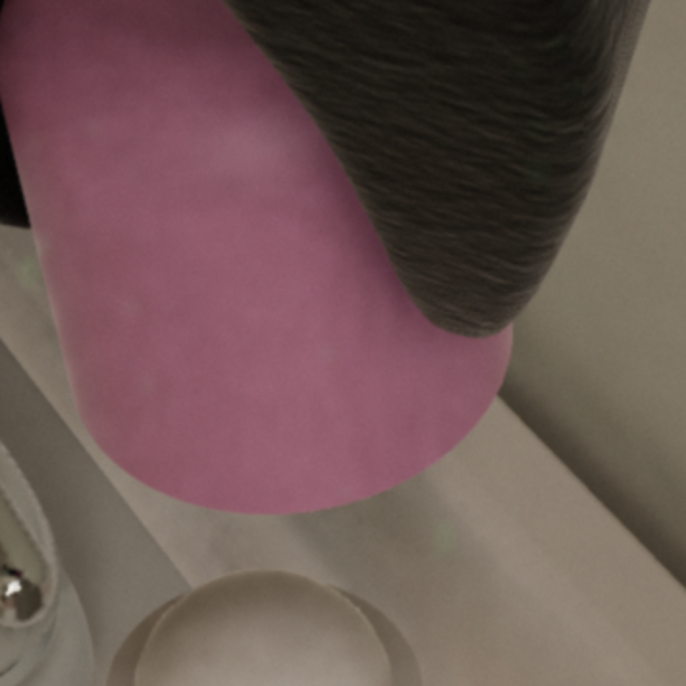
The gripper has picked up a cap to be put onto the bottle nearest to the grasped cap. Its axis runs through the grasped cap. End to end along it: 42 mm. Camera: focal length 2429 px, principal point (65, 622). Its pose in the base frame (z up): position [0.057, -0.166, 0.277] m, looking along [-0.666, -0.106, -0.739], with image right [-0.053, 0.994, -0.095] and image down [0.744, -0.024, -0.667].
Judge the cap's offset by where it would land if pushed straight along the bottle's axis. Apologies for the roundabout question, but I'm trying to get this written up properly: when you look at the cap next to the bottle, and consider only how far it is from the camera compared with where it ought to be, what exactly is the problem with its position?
It's too far from the camera

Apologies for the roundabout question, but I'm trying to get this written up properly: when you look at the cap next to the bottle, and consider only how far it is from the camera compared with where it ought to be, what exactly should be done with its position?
Move it closer to the camera

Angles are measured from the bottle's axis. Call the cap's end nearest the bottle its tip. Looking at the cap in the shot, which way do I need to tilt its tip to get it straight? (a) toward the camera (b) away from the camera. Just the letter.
a

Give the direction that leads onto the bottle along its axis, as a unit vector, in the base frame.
[0.00, 0.00, -1.00]

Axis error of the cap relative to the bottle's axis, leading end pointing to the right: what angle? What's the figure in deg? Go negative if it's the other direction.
5

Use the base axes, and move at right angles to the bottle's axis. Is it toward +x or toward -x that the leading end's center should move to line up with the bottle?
+x

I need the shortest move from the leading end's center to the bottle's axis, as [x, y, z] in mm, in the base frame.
[1.2, -3.5, 0.0]
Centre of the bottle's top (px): (258, 611)
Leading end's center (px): (287, 345)
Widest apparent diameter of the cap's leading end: 445 px
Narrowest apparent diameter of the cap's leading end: 321 px
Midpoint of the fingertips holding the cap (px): (271, 186)
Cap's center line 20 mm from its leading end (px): (260, 166)

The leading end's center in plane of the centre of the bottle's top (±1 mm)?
No
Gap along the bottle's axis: 31 mm
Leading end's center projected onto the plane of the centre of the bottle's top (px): (297, 600)
